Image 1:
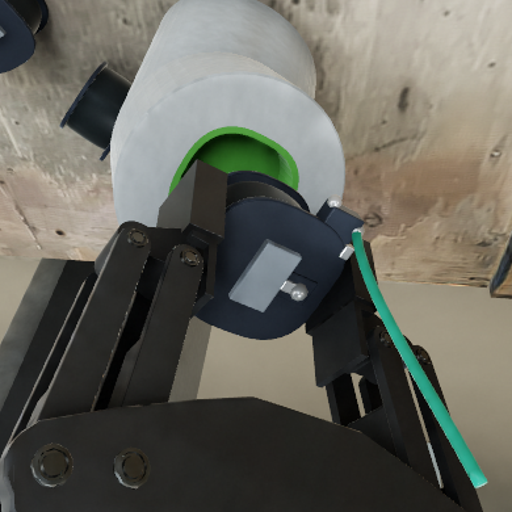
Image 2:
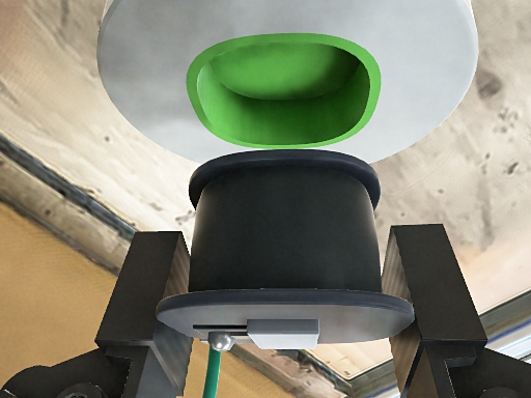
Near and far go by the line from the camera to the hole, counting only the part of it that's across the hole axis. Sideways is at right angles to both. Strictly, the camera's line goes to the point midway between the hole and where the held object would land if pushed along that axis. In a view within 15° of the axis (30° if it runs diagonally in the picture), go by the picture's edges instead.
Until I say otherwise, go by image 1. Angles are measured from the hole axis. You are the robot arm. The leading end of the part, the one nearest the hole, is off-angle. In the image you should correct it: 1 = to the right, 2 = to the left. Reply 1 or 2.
2

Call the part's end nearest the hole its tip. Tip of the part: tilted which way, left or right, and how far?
4° to the right

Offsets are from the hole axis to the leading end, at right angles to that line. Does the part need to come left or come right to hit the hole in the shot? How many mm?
Right, 2 mm

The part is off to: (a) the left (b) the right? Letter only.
a

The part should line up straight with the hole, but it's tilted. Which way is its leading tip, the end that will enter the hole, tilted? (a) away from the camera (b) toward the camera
b

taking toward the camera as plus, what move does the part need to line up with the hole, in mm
+1 mm
